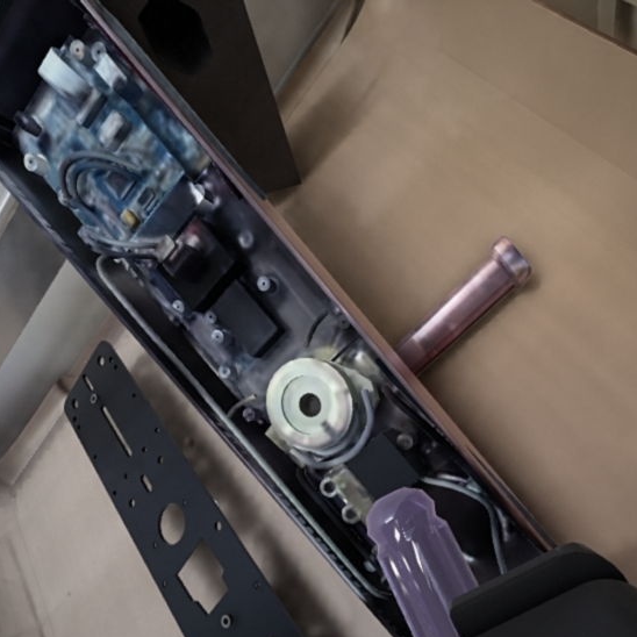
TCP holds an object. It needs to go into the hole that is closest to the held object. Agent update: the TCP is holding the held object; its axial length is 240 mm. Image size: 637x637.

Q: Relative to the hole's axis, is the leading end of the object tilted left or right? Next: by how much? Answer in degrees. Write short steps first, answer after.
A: Leading end at (390, 494)
30 mm back along its center line: (433, 584)
If it were straight, that would be at (432, 586)
The difference has a component of 2.1 px right
At about 3.44 px/mm, that's 2.1 / 3.44 = 0.6 mm
Its tail end leans asin(0.6 / 30) = 1° that way, so its leading end points left
So: 1° left
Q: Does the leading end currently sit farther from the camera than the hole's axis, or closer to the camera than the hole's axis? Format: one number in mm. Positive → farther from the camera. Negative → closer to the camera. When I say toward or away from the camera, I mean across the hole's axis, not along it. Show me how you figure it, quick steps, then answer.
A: Leading end at (390, 494), hole at (177, 37)
Gap along the axis ≈ 254.3 mm
Pushed straight in, it lands at (177, 29)
Its miss has a component of 8.1 px closer to the camera
Scale that way ≈ 3.12 px/mm
Offset = 8.1 / 3.12 = 2.6 mm
So: -2.6
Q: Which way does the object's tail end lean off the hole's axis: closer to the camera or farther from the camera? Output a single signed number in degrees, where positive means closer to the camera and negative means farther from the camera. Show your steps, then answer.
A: If it were straight, the object would be seen about 79° from end-on
It's seen about 85° from end-on
Its tail end leans 85 - 79 = 6° farther from the camera, so its leading end points closer to the camera
So: -6
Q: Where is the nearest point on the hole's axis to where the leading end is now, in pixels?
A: (386, 498)
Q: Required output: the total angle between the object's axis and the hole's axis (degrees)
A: 6
